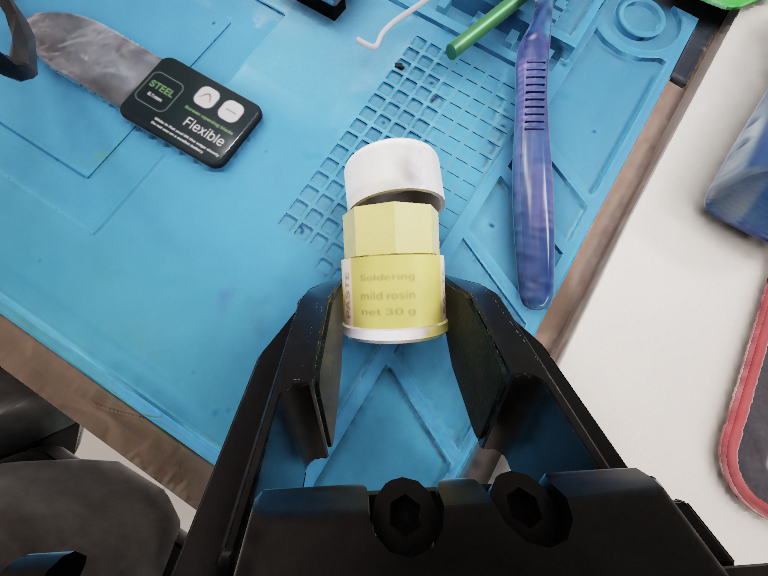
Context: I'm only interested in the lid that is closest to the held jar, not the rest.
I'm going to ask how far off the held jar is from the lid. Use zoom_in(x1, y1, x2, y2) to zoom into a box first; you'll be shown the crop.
zoom_in(230, 130, 490, 390)
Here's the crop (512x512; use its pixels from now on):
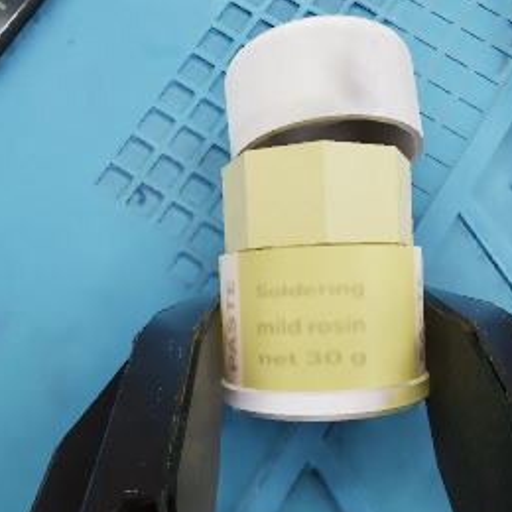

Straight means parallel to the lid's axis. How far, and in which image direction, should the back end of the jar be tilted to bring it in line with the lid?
5° to the right

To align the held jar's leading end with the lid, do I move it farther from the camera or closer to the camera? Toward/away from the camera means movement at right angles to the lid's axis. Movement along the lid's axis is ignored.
Farther

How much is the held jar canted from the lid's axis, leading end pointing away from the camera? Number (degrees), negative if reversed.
-11

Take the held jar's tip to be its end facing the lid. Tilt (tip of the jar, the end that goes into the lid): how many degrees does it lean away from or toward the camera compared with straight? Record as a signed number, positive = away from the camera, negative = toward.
-11°

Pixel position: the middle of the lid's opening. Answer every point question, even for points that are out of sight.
(327, 163)

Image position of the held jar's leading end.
(316, 165)

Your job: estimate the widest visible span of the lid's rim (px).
178 px

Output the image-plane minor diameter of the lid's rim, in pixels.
74 px

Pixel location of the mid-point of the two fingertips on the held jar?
(317, 299)

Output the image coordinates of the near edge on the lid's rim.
(323, 120)

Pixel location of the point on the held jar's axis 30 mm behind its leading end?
(323, 348)

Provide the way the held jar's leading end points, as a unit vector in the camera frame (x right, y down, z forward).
[-0.04, -1.00, -0.04]

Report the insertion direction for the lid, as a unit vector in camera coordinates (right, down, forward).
[-0.11, -0.98, 0.15]

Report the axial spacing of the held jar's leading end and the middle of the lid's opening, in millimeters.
4.4 mm

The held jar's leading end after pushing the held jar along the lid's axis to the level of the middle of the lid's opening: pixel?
(313, 140)

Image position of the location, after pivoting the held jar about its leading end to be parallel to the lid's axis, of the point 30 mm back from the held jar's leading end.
(337, 348)

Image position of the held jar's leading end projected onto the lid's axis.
(330, 186)
